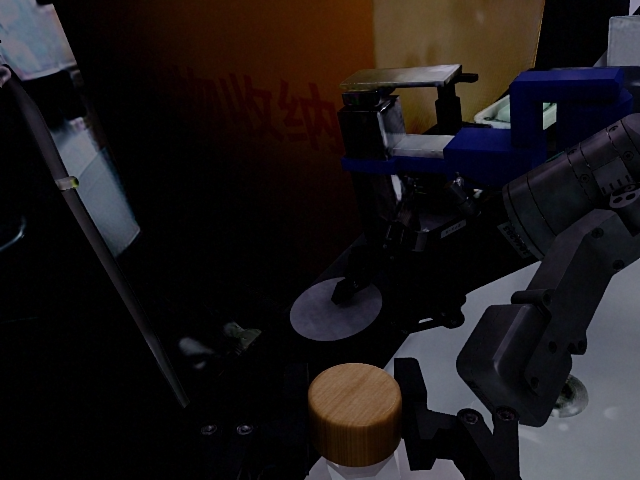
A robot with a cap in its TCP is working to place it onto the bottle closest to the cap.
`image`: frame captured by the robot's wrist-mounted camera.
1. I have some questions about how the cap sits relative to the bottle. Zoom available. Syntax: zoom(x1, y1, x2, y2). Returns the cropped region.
zoom(280, 330, 430, 480)
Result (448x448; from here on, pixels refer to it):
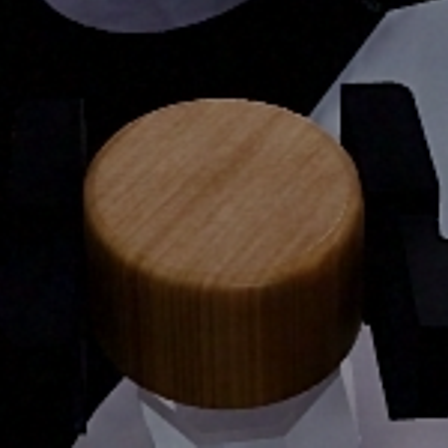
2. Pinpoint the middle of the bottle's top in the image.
(236, 346)
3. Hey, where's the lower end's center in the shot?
(225, 302)
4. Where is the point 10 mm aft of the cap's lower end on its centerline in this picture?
(222, 230)
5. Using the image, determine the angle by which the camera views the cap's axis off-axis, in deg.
45 degrees
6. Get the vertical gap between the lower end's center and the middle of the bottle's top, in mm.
8 mm
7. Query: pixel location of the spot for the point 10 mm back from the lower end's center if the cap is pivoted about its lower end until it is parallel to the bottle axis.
(206, 243)
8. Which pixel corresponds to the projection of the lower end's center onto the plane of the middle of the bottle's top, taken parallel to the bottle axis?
(239, 348)
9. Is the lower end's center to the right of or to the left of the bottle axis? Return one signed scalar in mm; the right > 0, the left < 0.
0
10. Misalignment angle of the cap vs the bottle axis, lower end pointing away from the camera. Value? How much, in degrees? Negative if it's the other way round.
-6
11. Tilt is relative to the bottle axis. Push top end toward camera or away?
toward
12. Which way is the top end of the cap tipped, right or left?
It's tipped right.
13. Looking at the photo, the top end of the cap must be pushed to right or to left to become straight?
left
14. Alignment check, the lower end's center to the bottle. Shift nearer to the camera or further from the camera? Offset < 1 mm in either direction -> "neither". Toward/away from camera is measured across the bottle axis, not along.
neither
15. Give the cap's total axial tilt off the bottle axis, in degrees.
13 degrees
